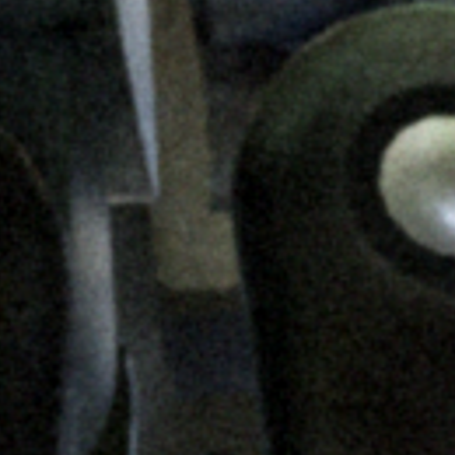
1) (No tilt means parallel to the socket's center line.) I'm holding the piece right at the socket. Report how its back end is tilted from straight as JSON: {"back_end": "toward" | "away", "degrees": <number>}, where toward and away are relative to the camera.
{"back_end": "away", "degrees": 7}
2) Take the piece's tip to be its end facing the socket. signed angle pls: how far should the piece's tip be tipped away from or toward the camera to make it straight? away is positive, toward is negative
+7°
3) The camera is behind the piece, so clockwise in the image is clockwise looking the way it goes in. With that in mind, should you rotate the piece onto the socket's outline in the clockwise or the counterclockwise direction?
Rotate it in the counterclockwise direction.
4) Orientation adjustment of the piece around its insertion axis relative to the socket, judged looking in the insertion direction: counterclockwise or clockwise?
counterclockwise
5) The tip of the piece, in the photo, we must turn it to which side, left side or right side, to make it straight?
right
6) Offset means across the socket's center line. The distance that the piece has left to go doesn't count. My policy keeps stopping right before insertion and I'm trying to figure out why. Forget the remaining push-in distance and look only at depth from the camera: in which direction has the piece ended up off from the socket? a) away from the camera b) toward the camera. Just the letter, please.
a
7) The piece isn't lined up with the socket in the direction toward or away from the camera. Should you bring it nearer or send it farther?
Nearer
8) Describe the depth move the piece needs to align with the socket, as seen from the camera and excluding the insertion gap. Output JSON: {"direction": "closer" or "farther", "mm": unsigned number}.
{"direction": "closer", "mm": 3.5}
